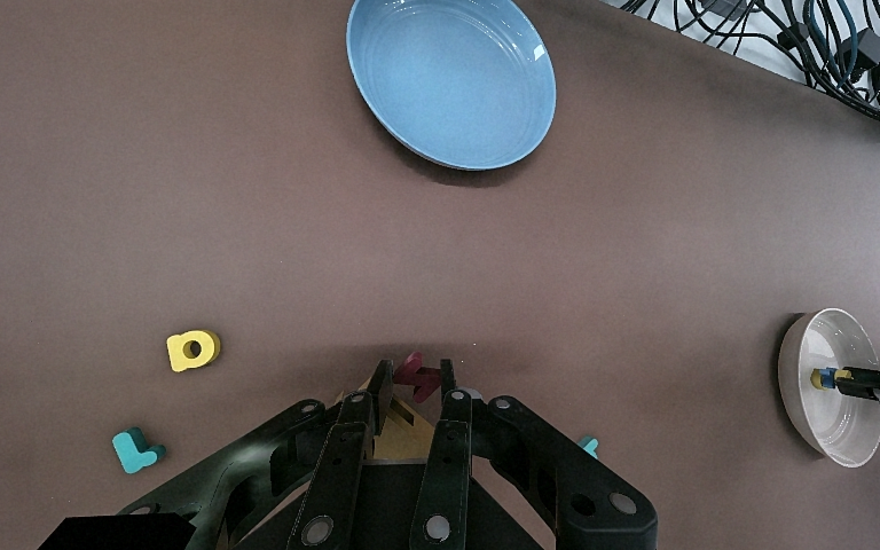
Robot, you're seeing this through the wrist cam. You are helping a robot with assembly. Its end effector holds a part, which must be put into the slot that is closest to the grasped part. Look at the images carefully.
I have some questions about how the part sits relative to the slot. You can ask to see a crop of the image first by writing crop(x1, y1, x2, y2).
crop(320, 350, 440, 470)
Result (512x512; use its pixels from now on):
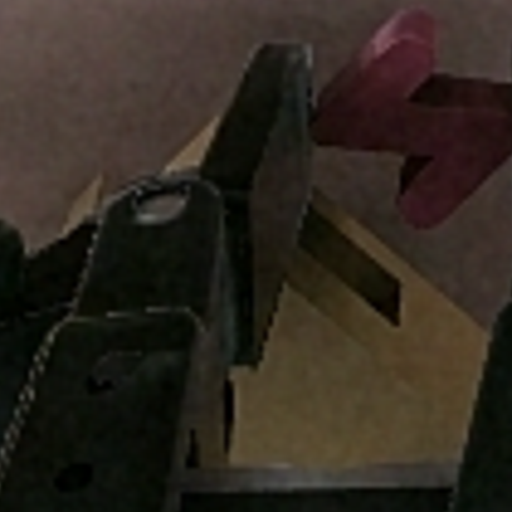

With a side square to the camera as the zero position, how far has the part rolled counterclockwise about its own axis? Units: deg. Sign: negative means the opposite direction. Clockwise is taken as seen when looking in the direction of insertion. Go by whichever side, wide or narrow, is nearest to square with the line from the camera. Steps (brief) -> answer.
Across its leading end, its midline runs from (306, 121) to (424, 216)
Square to the camera, that would run from (314, 108) to (419, 232)
So it's rolled about 21° counterclockwise
Final answer: +21

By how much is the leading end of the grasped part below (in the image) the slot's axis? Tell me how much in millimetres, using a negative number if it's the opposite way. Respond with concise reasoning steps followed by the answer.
Leading end at (366, 169), slot at (336, 251)
Gap along the axis ≈ 11.0 mm
Pushed straight in, it lands at (313, 221)
Its miss has a component of 37.5 px up in the image
Scale that way ≈ 7.21 px/mm
Offset = 37.5 / 7.21 = 5.2 mm
Final answer: -5.2

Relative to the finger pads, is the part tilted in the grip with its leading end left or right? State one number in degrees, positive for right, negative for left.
-44

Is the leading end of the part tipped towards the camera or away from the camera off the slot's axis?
Away

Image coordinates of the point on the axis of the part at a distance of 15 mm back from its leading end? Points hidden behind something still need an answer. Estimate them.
(436, 99)

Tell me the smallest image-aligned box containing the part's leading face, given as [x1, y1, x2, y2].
[300, 104, 426, 236]

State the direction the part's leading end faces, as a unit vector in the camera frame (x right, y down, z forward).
[-0.68, 0.72, 0.14]

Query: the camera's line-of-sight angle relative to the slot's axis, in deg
60
